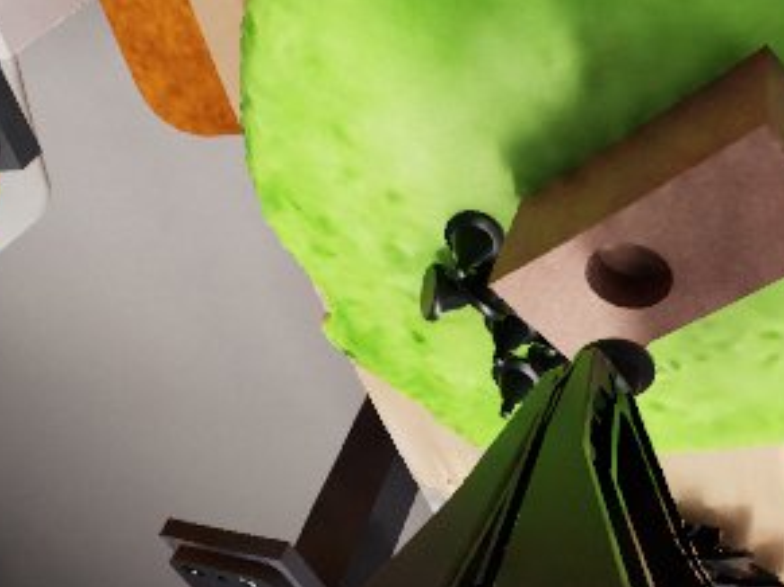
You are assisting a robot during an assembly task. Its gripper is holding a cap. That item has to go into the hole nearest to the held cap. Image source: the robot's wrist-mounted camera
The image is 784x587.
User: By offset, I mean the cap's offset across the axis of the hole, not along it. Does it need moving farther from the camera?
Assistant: No.
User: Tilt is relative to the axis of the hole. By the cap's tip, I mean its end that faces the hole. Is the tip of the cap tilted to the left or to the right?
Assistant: The tip is tilted to the left.
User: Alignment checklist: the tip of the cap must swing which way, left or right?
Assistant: right
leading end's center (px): [613, 363]
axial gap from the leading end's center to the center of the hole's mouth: 20.7 mm
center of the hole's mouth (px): [628, 277]
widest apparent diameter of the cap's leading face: 85 px
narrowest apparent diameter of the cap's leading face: 57 px
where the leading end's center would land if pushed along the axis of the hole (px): [629, 290]
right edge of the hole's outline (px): [672, 285]
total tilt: 9°
